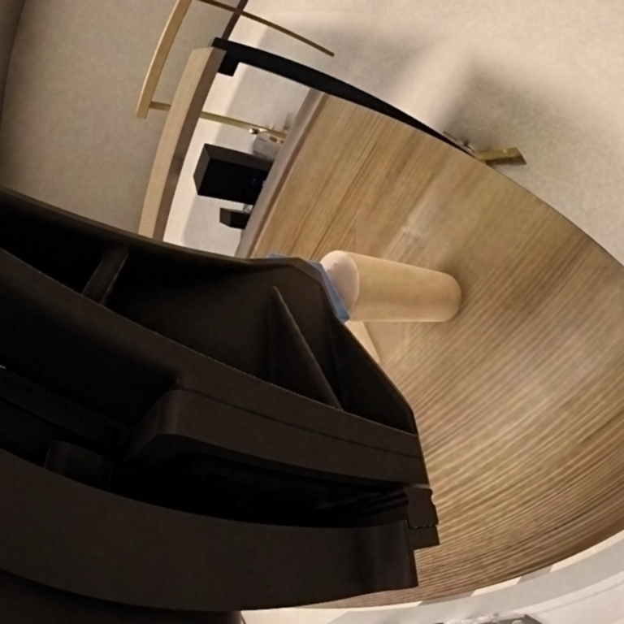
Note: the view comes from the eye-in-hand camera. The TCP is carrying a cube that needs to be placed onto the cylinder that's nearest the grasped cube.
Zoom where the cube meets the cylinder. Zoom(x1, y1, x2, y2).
zoom(240, 210, 420, 390)
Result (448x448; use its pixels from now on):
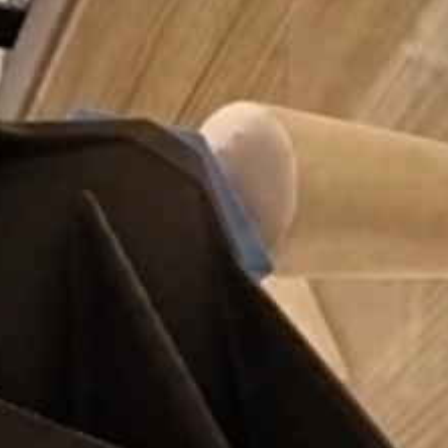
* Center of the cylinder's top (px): (231, 188)
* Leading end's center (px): (175, 247)
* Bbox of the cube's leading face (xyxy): [90, 129, 277, 360]
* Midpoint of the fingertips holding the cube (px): (97, 206)
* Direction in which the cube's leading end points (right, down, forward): [0.61, 0.01, 0.79]
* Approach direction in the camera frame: [0.80, 0.02, 0.60]
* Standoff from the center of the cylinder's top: 7.6 mm
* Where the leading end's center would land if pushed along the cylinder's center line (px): (210, 248)
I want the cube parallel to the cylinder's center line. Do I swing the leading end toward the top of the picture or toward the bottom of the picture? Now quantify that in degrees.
1° up
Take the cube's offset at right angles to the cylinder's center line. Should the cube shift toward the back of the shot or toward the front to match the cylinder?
Toward the front
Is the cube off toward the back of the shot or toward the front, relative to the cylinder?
Toward the back
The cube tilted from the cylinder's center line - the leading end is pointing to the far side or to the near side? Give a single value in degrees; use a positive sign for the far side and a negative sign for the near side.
15
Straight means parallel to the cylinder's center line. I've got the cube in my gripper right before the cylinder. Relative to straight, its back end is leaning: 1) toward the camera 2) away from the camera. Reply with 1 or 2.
1
